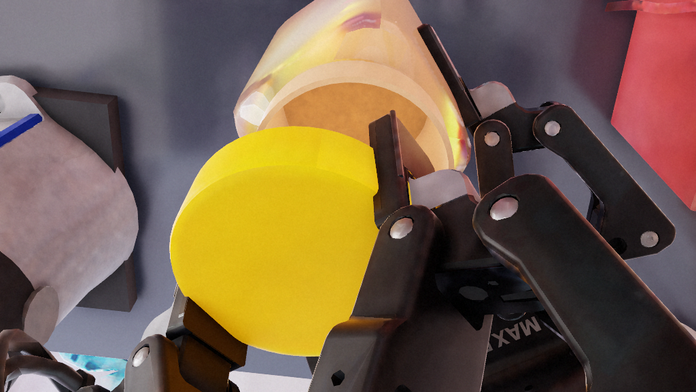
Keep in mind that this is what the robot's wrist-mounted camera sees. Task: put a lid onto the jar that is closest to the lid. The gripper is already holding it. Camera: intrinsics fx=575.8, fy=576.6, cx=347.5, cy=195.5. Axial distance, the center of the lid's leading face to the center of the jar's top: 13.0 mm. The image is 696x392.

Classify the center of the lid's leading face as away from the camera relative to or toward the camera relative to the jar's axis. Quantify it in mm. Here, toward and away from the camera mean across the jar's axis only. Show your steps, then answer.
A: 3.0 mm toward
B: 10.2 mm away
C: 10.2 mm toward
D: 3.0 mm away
Leading end at [304, 230], jar at [350, 176]
Gap along the axis ≈ 13.0 mm
Pushed straight on, it lands at [309, 204]
Its miss has a component of 33.5 px away from the camera
Scale that way ≈ 3.28 px/mm
Offset = 33.5 / 3.28 = 10.2 mm
Final answer: B
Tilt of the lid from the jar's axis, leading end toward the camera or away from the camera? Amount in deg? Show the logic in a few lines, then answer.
If it were straight, the lid would be seen about 34° from end-on
It's seen about 39° from end-on
Its rear end leans 39 - 34 = 5° away from the camera, so its leading end points toward the camera
Final answer: toward, 5°
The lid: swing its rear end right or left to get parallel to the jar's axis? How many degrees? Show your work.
Leading end at [304, 230]
10 mm back along its center line: [299, 257]
If it were straight, that would be at [300, 254]
The difference has a component of 0.0 px left
At about 4.25 px/mm, that's 0.0 / 4.25 = 0.0 mm
Its rear end leans asin(0.0 / 10) = 0° that way
Final answer: 0°
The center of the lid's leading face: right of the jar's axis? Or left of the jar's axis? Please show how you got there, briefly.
Leading end at [304, 230], jar at [350, 176]
Gap along the axis ≈ 13.0 mm
Pushed straight on, it lands at [309, 204]
Its miss has a component of 36.9 px left
Scale that way ≈ 3.77 px/mm
Offset = 36.9 / 3.77 = 9.8 mm
Final answer: left
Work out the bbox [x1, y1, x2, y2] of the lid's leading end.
[187, 126, 422, 313]
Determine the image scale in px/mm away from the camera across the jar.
3.4
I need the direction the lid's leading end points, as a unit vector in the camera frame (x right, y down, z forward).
[0.05, -0.57, 0.82]
